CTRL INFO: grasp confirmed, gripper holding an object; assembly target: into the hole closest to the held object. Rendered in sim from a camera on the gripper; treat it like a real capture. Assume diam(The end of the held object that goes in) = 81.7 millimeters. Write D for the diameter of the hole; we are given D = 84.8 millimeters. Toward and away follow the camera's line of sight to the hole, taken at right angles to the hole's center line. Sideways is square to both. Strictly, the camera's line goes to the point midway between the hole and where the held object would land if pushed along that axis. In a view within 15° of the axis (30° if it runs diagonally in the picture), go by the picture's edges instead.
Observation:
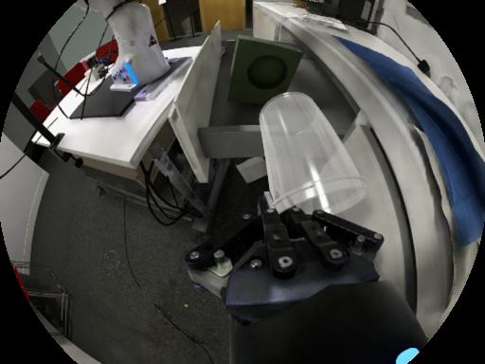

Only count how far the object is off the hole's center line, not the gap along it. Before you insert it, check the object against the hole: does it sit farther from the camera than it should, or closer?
Closer
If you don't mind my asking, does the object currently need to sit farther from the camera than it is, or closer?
farther
